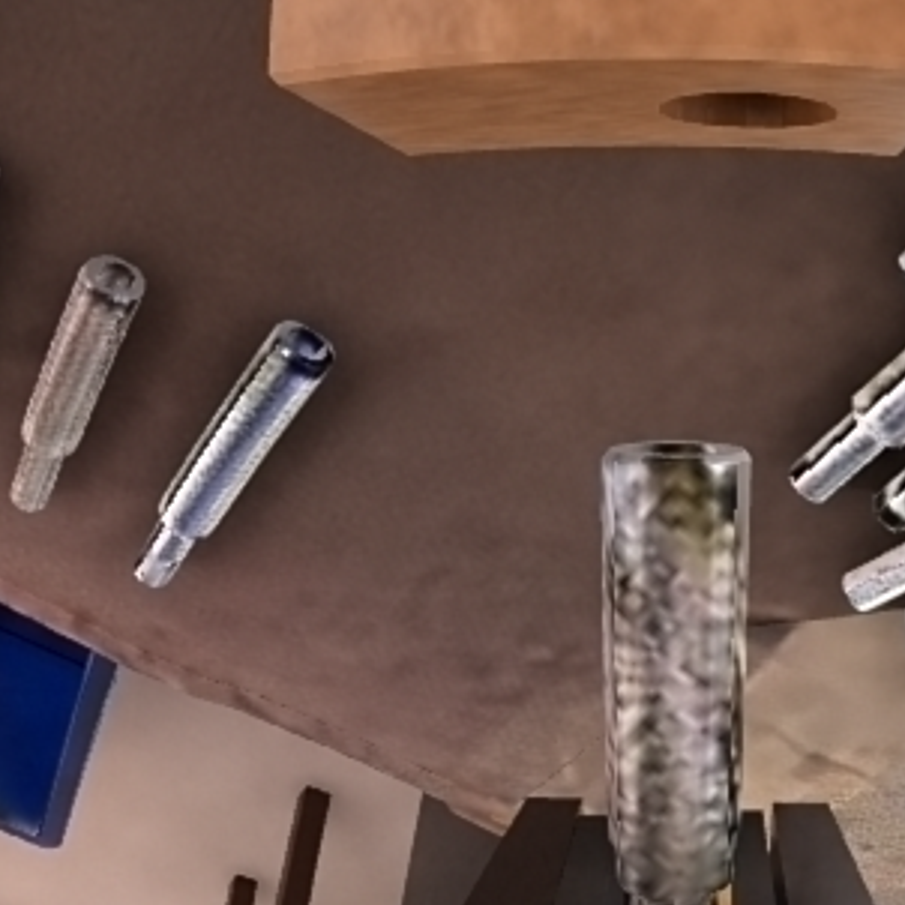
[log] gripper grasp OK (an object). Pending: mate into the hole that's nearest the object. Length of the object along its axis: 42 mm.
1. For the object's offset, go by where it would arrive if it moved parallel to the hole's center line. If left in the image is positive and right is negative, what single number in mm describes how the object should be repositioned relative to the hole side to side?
-4 mm
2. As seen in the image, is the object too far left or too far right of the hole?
Too far left
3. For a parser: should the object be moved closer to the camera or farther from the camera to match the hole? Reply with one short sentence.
It should be moved closer to the camera.
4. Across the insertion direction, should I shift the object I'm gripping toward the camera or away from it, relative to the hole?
I should shift it toward the camera.
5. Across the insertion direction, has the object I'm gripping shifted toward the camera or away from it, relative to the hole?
It has shifted away from the camera.
